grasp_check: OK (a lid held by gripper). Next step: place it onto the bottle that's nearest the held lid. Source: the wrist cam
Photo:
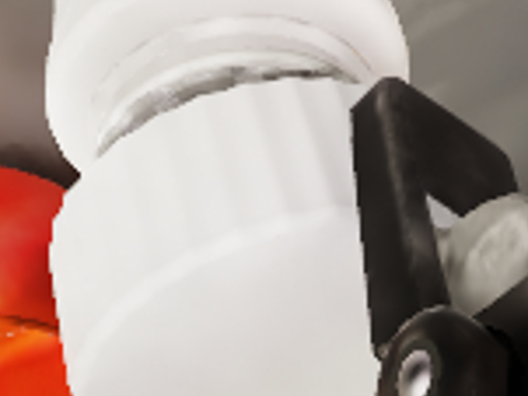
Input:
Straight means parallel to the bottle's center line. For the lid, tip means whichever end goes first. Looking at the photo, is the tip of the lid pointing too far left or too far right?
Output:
It's pointing too far left.
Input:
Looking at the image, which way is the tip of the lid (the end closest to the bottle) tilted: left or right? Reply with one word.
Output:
left
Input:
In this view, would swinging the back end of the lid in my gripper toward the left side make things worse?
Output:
No
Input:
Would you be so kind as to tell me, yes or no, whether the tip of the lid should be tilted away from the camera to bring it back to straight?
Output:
Yes
